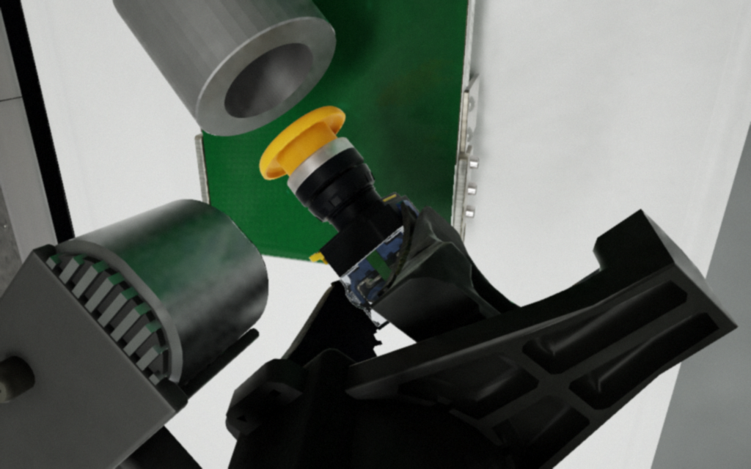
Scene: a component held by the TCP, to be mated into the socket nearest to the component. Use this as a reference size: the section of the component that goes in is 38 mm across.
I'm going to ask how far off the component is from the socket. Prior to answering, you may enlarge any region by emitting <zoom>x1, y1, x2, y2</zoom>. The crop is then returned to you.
<zoom>110, 0, 440, 330</zoom>
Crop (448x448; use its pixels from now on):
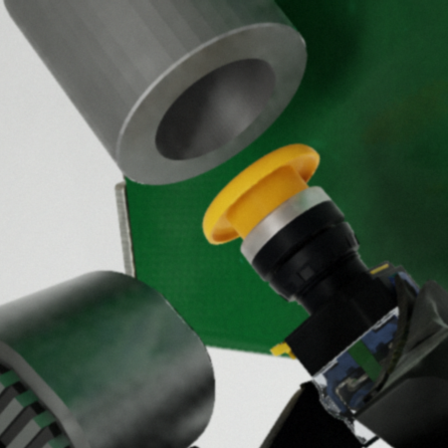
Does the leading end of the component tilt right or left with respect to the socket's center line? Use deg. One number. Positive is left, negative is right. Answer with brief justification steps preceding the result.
Leading end at [252, 183]
50 mm back along its center line: [366, 327]
If it were straight, that would be at [361, 329]
The difference has a component of 5.2 px right
At about 3.76 px/mm, that's 5.2 / 3.76 = 1.4 mm
Its tail end leans asin(1.4 / 50) = 2° that way, so its leading end points left
Final answer: 2
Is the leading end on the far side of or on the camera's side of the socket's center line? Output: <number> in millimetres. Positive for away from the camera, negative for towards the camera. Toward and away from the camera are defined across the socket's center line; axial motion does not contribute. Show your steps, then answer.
Leading end at [252, 183], socket at [217, 112]
Gap along the axis ≈ 21.4 mm
Pushed straight in, it lands at [208, 124]
Its miss has a component of 4.6 px away from the camera
Scale that way ≈ 1.72 px/mm
Offset = 4.6 / 1.72 = 2.7 mm
Final answer: 2.7
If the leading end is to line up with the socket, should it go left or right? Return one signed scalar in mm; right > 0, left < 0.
4.1
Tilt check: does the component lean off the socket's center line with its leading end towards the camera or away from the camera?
Towards
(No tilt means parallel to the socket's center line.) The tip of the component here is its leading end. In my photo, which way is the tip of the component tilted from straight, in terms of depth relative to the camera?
Toward the camera
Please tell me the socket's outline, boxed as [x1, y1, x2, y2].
[155, 58, 275, 160]
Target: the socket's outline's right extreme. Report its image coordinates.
[274, 69]
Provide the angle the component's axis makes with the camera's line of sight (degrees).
73°
